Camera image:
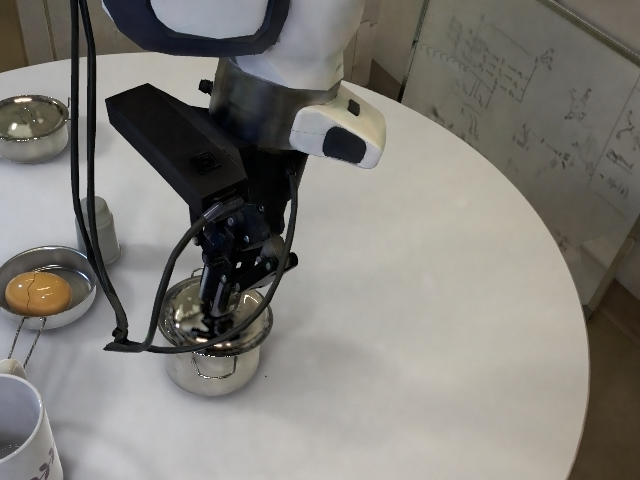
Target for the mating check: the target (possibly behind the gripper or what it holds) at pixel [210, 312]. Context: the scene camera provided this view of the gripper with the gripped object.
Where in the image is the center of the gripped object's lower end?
(219, 316)
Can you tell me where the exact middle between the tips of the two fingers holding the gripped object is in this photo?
(216, 305)
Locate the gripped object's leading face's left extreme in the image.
(164, 316)
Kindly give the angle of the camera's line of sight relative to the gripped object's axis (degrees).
43.6°
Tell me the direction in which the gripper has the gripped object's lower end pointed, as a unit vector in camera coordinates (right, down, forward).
[-0.13, 0.76, 0.64]
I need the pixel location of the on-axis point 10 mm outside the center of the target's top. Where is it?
(210, 304)
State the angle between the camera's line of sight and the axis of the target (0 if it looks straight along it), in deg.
41.9°
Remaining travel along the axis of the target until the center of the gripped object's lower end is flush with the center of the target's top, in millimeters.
4.7 mm
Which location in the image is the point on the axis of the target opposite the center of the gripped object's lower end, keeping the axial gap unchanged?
(210, 308)
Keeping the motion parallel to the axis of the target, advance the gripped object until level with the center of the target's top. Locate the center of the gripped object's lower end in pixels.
(219, 319)
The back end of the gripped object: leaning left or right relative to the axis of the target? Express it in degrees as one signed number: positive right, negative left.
2.7
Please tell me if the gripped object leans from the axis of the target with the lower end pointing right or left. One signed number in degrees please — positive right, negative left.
-2.7
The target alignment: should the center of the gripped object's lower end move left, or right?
left
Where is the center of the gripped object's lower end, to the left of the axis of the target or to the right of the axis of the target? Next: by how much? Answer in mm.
right, 7.5 mm
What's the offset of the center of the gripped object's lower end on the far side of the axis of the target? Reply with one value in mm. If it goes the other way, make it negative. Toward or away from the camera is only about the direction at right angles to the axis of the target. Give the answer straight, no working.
-9.3
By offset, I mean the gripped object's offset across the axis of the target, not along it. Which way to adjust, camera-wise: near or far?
Far.
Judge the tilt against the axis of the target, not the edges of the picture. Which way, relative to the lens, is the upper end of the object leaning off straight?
Away from the lens
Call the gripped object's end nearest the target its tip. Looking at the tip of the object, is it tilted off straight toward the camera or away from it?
Toward
